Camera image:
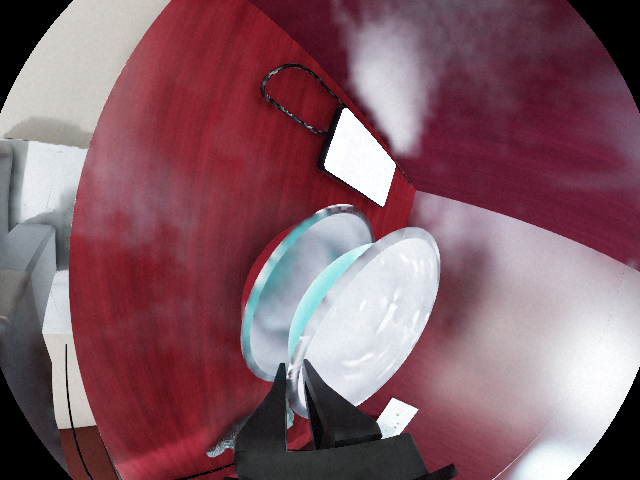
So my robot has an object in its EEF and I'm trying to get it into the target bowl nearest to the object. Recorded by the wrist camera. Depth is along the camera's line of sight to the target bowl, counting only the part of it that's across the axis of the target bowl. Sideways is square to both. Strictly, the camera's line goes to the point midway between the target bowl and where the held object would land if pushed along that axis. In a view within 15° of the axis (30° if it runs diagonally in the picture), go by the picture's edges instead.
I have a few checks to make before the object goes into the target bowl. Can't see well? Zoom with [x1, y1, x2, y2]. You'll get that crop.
[130, 140, 440, 450]
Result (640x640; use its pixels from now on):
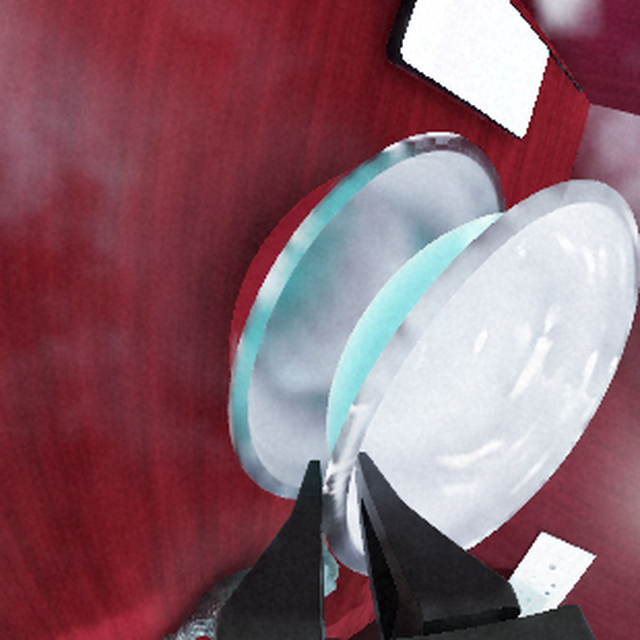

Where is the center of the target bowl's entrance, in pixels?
(404, 336)

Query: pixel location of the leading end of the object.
(442, 352)

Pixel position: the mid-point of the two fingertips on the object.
(337, 467)

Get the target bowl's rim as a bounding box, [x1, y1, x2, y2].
[249, 151, 501, 488]

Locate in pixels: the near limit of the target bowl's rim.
(293, 272)

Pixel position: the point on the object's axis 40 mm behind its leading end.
(511, 398)

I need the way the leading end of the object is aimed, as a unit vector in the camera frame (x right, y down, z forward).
[-0.61, -0.27, 0.75]

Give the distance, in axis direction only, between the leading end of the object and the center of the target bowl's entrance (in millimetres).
21.2 mm

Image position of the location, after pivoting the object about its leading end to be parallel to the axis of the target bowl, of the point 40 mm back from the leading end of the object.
(521, 393)

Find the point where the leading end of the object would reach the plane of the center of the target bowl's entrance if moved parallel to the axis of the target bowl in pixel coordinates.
(405, 332)

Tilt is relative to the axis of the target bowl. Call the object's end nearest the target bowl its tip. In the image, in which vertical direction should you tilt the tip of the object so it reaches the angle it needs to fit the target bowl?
Down

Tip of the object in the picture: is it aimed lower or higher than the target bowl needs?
higher

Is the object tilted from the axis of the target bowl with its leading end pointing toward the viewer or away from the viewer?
Away

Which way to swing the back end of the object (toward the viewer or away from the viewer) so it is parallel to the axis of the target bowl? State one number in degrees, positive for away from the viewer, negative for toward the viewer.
12
